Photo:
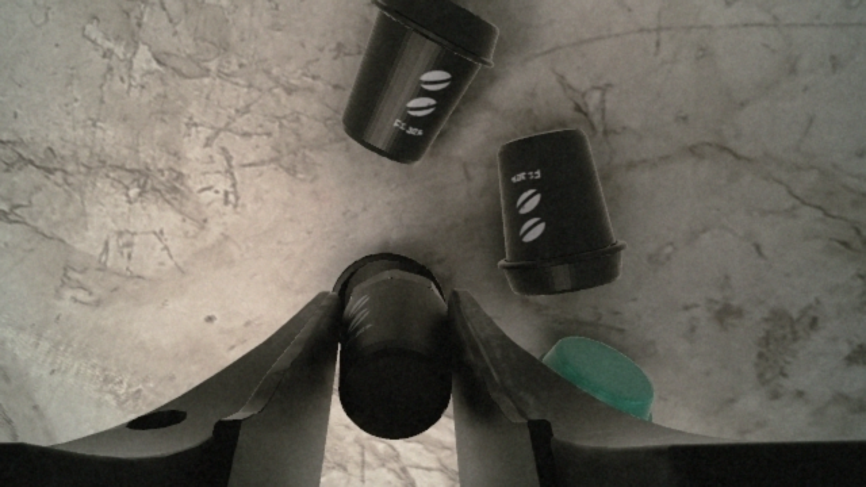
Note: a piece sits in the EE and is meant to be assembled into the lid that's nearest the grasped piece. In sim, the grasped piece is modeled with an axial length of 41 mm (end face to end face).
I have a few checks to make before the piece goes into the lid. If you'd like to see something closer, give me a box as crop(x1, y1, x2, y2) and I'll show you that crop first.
crop(290, 200, 500, 410)
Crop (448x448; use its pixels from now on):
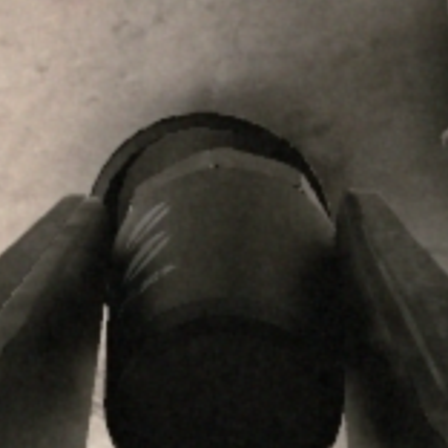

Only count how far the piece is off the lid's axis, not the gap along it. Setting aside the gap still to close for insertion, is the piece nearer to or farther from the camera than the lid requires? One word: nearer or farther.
nearer

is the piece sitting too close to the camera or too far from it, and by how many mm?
too close to the camera, 3 mm

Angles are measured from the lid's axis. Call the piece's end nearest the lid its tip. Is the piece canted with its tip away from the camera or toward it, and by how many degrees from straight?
Tip toward the camera, 3°

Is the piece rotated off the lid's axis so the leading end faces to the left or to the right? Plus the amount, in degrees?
Left, 6°

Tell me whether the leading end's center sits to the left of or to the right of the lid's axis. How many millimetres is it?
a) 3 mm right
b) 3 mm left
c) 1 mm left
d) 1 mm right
a

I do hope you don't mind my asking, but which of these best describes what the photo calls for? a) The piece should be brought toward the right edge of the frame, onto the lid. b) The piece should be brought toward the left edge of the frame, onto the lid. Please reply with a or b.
b

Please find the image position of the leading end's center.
[227, 250]

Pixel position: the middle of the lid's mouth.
[207, 235]

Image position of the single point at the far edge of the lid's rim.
[177, 334]

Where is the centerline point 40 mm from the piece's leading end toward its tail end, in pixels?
[224, 412]

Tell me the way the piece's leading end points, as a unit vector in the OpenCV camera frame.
[-0.05, -0.30, 0.95]

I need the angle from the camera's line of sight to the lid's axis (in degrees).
20°

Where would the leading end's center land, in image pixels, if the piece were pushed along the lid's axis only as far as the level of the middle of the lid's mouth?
[234, 226]

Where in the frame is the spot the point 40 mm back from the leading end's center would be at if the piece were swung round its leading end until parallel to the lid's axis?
[189, 383]
